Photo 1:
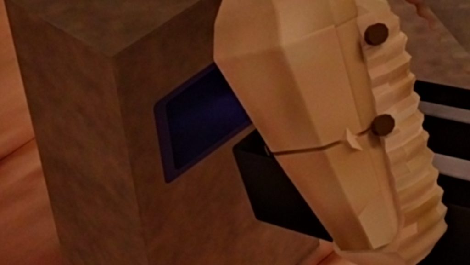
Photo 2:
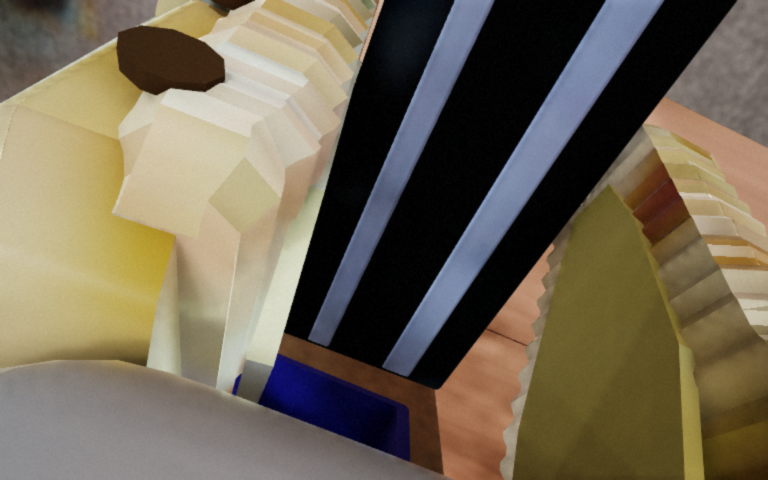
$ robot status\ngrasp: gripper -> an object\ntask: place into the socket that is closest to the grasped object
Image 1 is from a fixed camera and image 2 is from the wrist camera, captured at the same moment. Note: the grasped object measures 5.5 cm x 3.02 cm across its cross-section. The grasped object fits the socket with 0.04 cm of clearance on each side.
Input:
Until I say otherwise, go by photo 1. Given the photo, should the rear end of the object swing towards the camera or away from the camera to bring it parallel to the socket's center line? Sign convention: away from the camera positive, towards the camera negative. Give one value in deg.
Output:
11

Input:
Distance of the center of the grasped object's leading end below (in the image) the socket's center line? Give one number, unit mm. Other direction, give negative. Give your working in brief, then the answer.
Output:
Leading end at [296, 141], socket at [227, 97]
Gap along the axis ≈ 33.4 mm
Pushed straight in, it lands at [227, 102]
Its miss has a component of 4.4 px down in the image
Scale that way ≈ 2.85 px/mm
Offset = 4.4 / 2.85 = 1.5 mm
Answer: 1.5

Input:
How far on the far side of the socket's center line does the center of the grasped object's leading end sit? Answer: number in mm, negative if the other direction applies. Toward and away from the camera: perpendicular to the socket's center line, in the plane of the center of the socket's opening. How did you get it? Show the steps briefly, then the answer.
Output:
Photo 1: leading end at [296, 141], socket at [227, 97]
Photo 2: leading end at [363, 327], socket at [322, 406]
Let g be the gap along the axis, d the offset away from photo 1's camera, and s the offset downward in photo 1
s ≈ 1.6 mm
In photo 1 it looks 27.5 mm out along the axis: 0.8 g + 0.6 d = 27.5
In photo 2 it looks 0.2 mm across the axis (right is positive): -0.75 d + 0.66 s = 0.2
Solving: g = 33.5 mm, d = 1.1 mm
Answer: 1.1

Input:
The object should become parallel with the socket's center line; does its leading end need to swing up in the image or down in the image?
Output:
up

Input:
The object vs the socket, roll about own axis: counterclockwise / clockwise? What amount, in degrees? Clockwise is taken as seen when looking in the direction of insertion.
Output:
counterclockwise, 1 degree

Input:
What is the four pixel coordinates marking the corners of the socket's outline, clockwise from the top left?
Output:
[164, 102], [278, 25], [285, 93], [175, 171]

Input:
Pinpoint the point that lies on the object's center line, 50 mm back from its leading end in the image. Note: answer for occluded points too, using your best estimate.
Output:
[407, 167]

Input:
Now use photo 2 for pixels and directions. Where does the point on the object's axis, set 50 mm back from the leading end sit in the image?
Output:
[427, 206]

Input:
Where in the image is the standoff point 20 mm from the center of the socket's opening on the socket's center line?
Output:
[345, 362]

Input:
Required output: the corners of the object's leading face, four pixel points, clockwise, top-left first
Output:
[297, 268], [441, 325], [438, 393], [267, 329]

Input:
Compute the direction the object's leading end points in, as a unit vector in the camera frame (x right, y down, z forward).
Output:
[-0.36, 0.75, 0.56]

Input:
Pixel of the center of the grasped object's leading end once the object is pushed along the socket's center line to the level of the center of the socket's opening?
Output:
[324, 403]

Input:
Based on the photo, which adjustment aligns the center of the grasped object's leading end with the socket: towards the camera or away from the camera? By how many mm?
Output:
towards, 1.9 mm
